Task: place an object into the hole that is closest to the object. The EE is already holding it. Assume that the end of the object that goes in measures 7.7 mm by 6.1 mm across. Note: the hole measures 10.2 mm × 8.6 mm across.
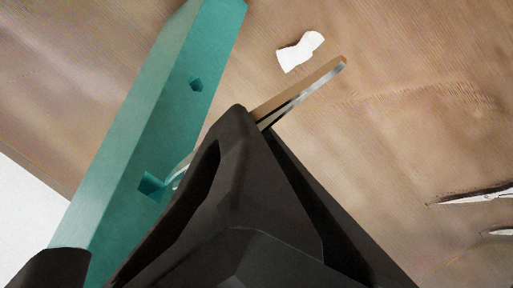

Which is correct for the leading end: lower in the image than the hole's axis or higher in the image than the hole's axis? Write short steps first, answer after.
Leading end at (170, 184), hole at (152, 187)
Gap along the axis ≈ 10.1 mm
Pushed straight in, it lands at (154, 192)
Its miss has a component of 5.4 px toward the bottom of the picture
Scale that way ≈ 2.72 px/mm
Offset = 5.4 / 2.72 = 2.0 mm
Answer: Lower
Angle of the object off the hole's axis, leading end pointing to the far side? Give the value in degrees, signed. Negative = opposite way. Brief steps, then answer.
Leading end at (170, 184)
50 mm back along its center line: (262, 118)
If it were straight, that would be at (265, 134)
The difference has a component of 5.4 px to the far side
At about 2.2 px/mm, that's 5.4 / 2.2 = 2.5 mm
Its tail end leans asin(2.5 / 50) = 3° that way, so its leading end points to the near side
Answer: -3
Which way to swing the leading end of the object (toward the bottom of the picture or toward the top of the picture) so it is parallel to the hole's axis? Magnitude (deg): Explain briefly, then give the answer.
Leading end at (170, 184)
50 mm back along its center line: (262, 118)
If it were straight, that would be at (265, 134)
The difference has a component of 16.3 px toward the top of the picture
At about 3.41 px/mm, that's 16.3 / 3.41 = 4.8 mm
Its tail end leans asin(4.8 / 50) = 6° that way, so its leading end points toward the bottom of the picture
Answer: 6° up
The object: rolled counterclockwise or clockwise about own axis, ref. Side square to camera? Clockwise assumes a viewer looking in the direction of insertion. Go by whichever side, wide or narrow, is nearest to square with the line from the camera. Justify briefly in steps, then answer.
Across its leading end, its midline runs from (164, 181) to (175, 187)
Square to the camera, that would run from (166, 179) to (173, 189)
So it's rolled about 32° counterclockwise
Answer: Counterclockwise
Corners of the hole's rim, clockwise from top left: (145, 170), (167, 185), (159, 204), (137, 189)
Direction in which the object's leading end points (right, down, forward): [-0.65, 0.44, 0.62]
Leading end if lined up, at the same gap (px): (167, 179)
